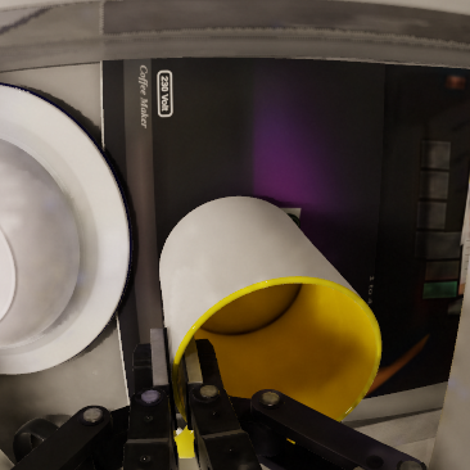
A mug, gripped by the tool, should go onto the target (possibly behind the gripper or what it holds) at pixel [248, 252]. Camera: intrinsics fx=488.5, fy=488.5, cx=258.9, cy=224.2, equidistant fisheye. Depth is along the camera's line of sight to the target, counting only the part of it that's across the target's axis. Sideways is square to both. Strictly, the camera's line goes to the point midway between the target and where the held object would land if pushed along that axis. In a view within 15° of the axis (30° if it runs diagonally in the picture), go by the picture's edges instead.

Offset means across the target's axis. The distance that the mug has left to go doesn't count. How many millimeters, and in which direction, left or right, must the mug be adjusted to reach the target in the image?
10.6 mm, right
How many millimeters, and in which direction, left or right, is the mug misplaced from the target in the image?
10.6 mm, left
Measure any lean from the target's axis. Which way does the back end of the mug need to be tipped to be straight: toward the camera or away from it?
The back end needs to be tipped toward the camera.
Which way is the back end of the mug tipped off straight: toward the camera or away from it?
The back end is tipped away from the camera.
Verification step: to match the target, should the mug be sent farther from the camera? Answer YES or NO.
NO
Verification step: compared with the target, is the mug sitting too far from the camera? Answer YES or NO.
YES
